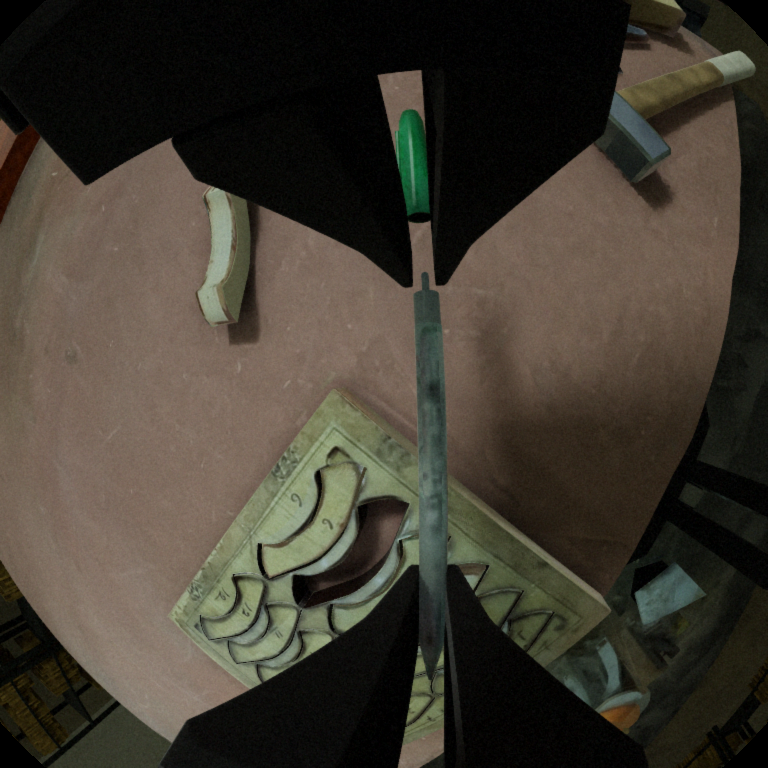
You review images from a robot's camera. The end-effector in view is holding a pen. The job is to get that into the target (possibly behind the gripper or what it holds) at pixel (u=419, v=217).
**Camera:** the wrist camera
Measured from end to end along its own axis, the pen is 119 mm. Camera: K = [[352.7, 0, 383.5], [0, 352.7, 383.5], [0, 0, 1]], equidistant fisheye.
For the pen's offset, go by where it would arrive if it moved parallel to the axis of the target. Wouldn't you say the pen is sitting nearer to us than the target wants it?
Yes

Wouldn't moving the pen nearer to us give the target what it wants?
No

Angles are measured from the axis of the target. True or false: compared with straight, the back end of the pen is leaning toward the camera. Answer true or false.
true

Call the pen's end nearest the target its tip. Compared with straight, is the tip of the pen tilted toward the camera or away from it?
The tip is tilted 10.6° away from the camera.

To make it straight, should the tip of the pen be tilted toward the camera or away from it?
The tip should be tilted 10.6° toward the camera.
